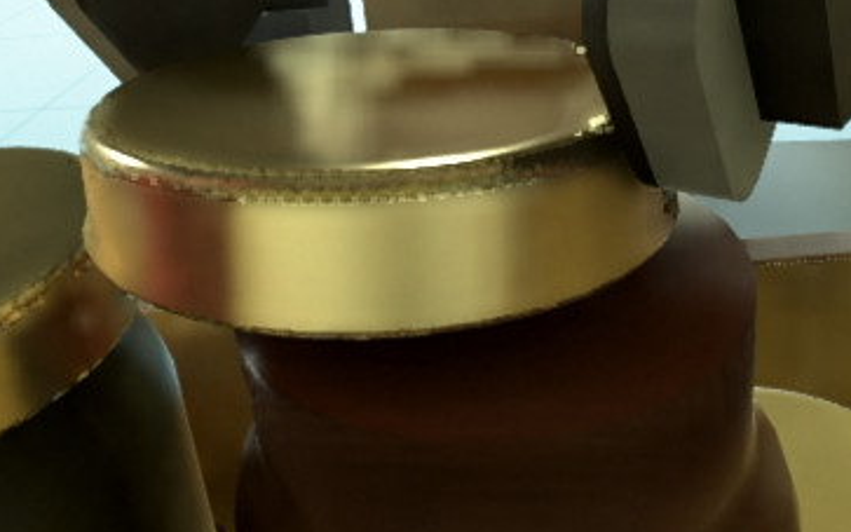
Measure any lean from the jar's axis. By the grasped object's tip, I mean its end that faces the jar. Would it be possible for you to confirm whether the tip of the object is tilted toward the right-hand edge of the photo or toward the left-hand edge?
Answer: It is tilted toward the left-hand edge.
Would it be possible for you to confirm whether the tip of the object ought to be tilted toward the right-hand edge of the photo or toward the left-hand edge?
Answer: It ought to be tilted toward the right-hand edge.
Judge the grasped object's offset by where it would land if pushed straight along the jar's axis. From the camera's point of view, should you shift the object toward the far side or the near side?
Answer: The near side
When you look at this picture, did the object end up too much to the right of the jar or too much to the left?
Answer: left
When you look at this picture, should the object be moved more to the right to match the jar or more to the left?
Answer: right
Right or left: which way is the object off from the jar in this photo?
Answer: It's off to the left.
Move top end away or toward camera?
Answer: toward
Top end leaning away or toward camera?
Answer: away
